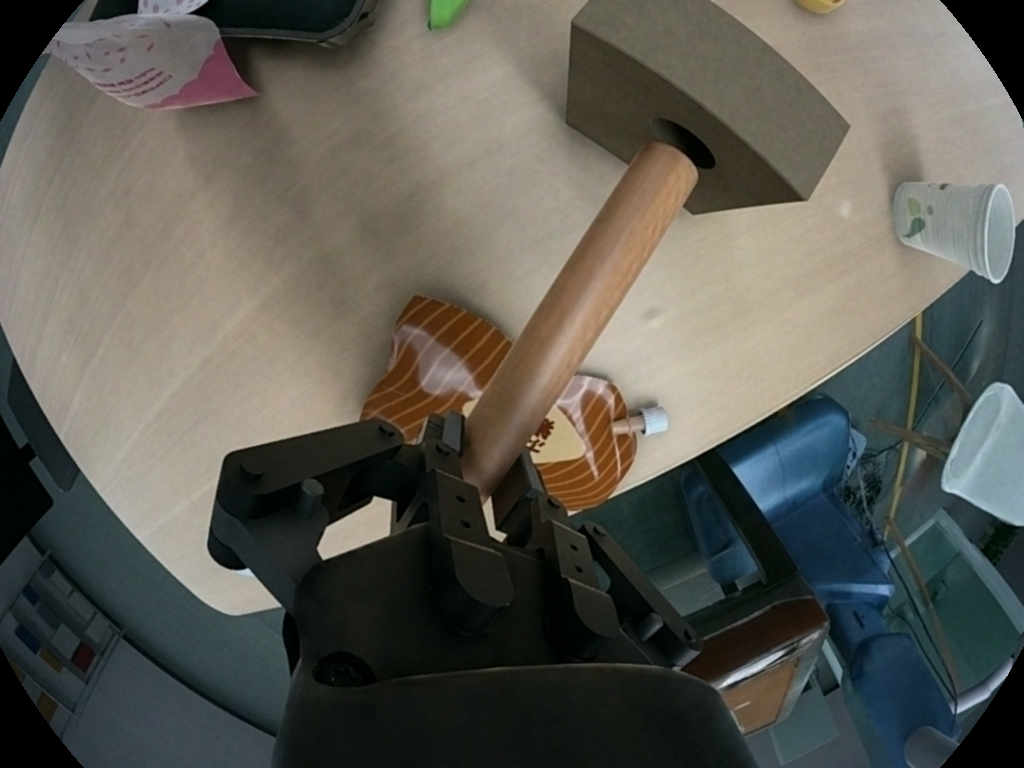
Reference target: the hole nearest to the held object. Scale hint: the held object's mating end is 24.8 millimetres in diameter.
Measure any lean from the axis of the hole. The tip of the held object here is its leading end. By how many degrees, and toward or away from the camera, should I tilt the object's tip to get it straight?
8 degrees, toward the camera.

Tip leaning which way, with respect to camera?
Away from the camera.

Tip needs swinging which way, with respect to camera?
Toward the camera.

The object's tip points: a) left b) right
a

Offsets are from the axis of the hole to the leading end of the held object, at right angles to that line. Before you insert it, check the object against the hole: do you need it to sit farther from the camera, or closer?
Closer
